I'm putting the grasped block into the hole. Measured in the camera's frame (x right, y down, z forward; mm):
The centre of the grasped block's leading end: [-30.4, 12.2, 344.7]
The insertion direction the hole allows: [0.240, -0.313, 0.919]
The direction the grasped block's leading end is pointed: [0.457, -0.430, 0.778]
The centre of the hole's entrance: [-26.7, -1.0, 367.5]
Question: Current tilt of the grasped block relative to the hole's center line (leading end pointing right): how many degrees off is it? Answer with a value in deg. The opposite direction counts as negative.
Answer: 14

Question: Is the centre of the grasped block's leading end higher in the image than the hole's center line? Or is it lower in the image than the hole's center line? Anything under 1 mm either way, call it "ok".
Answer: Lower

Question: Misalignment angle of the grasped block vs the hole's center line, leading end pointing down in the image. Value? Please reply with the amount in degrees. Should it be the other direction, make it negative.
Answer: -9

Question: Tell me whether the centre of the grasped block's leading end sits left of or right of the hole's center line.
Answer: Right
